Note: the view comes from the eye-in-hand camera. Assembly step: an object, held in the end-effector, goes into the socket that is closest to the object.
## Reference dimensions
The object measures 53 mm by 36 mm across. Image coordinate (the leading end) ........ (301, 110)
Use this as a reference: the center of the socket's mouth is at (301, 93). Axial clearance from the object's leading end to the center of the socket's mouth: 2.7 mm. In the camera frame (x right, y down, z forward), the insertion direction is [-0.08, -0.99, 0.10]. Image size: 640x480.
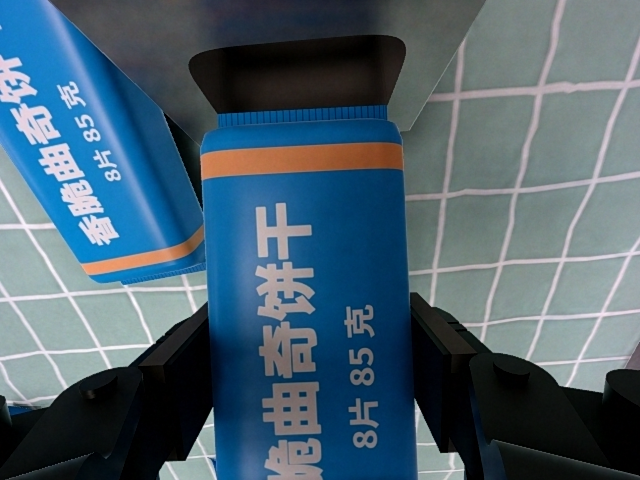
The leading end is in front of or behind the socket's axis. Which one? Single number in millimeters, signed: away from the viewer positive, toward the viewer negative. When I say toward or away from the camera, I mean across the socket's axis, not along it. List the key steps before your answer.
Leading end at (301, 110), socket at (301, 93)
Gap along the axis ≈ 2.7 mm
Pushed straight in, it lands at (301, 101)
Its miss has a component of 7.8 px away from the viewer
Scale that way ≈ 2.11 px/mm
Offset = 7.8 / 2.11 = 3.7 mm
So: 3.7
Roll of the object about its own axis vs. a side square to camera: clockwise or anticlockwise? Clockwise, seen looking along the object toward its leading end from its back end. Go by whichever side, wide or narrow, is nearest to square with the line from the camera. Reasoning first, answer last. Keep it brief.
Across its leading end, its midline runs from (223, 114) to (381, 105)
Square to the camera, that would run from (221, 112) to (380, 107)
So it's rolled about 3° anticlockwise
So: anticlockwise
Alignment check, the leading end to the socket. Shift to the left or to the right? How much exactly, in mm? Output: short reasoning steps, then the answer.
Leading end at (301, 110), socket at (301, 93)
Gap along the axis ≈ 2.7 mm
Pushed straight in, it lands at (301, 101)
Its miss has a component of 1.0 px to the left
Scale that way ≈ 3.39 px/mm
Offset = 1.0 / 3.39 = 0.3 mm
So: 0.3 mm right
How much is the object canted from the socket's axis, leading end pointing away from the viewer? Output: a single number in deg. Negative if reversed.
-6
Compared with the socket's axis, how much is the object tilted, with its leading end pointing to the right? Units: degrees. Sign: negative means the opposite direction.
2
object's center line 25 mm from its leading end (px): (305, 193)
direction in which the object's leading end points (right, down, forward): [-0.05, -1.00, -0.01]
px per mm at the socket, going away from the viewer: 2.2
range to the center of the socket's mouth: 9.0 cm
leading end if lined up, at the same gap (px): (302, 102)
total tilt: 7°
